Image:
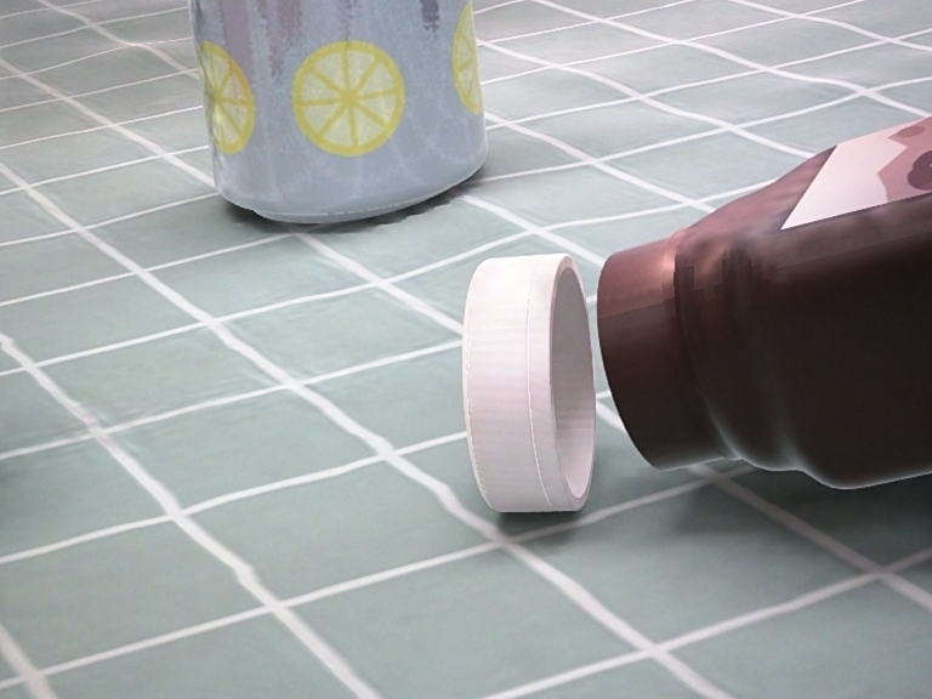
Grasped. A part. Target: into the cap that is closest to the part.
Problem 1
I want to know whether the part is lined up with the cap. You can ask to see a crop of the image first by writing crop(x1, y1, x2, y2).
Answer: crop(372, 70, 932, 630)
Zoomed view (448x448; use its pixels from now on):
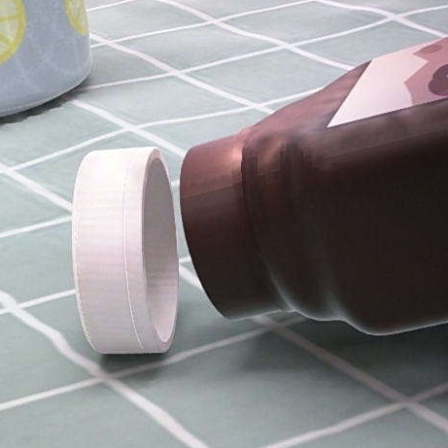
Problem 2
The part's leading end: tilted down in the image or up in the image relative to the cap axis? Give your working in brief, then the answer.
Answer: Leading end at (217, 232)
30 mm back along its center line: (361, 198)
If it were straight, that would be at (371, 225)
The difference has a component of 27.6 px up in the image
At about 5.21 px/mm, that's 27.6 / 5.21 = 5.3 mm
Its tail end leans asin(5.3 / 30) = 10° that way, so its leading end points down in the image
So: Down
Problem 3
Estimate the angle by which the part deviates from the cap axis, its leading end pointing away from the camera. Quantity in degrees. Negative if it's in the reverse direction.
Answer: 12
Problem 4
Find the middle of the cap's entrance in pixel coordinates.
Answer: (160, 249)
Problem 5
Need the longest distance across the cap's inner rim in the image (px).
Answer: 186 px
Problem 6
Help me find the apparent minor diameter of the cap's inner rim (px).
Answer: 33 px
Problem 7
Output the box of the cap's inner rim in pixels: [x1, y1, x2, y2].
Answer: [143, 157, 177, 342]
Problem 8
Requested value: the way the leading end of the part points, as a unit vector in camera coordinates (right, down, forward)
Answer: [-0.88, 0.22, 0.42]
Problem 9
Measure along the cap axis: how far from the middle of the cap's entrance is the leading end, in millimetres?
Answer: 11.6 mm
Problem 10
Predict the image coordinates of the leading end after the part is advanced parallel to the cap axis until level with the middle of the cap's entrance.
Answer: (159, 234)
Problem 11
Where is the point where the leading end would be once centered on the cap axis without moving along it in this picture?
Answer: (218, 247)
